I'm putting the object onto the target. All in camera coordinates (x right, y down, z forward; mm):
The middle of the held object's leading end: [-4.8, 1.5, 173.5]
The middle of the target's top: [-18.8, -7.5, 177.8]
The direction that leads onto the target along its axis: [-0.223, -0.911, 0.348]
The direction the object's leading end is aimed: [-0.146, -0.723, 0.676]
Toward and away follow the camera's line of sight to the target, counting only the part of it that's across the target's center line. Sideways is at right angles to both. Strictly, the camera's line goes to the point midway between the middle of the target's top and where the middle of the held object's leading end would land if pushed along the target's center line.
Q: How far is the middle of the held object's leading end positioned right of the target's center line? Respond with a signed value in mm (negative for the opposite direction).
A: +11.5
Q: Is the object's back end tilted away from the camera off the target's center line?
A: no
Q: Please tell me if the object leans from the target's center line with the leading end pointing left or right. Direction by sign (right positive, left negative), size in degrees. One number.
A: +3
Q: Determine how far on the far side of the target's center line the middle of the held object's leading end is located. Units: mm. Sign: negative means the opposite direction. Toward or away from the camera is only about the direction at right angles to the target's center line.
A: -0.6
